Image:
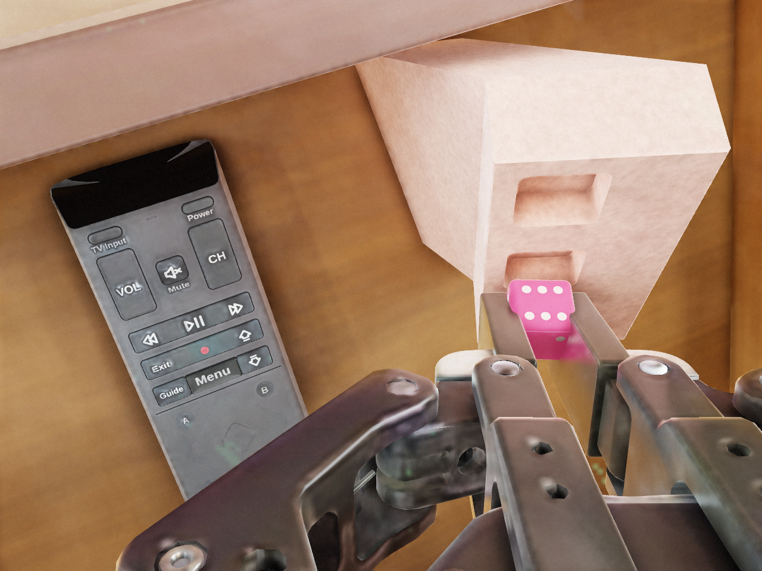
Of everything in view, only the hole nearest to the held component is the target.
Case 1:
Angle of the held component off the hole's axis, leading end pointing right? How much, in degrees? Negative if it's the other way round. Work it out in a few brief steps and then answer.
Leading end at (534, 294)
10 mm back along its center line: (539, 330)
If it were straight, that would be at (539, 333)
The difference has a component of 0.7 px right
At about 4.53 px/mm, that's 0.7 / 4.53 = 0.2 mm
Its rear end leans asin(0.2 / 10) = 1° that way, so its leading end points left
=> -1

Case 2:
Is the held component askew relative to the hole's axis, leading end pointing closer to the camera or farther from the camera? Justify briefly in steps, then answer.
If it were straight, the held component would be seen about 64° from end-on
It's seen about 56° from end-on
Its rear end leans 64 - 56 = 8° closer to the camera, so its leading end points farther from the camera
=> farther

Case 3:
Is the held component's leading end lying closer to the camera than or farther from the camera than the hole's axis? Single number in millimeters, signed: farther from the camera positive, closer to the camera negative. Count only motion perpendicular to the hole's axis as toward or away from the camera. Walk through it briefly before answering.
Leading end at (534, 294), hole at (543, 270)
Gap along the axis ≈ 4.2 mm
Pushed straight in, it lands at (532, 278)
Its miss has a component of 7.1 px farther from the camera
Scale that way ≈ 2.0 px/mm
Offset = 7.1 / 2.0 = 3.6 mm
=> +3.6
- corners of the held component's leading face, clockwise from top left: (509, 276), (571, 277), (558, 311), (500, 310)
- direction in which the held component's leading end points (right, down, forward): [0.02, -0.81, 0.58]
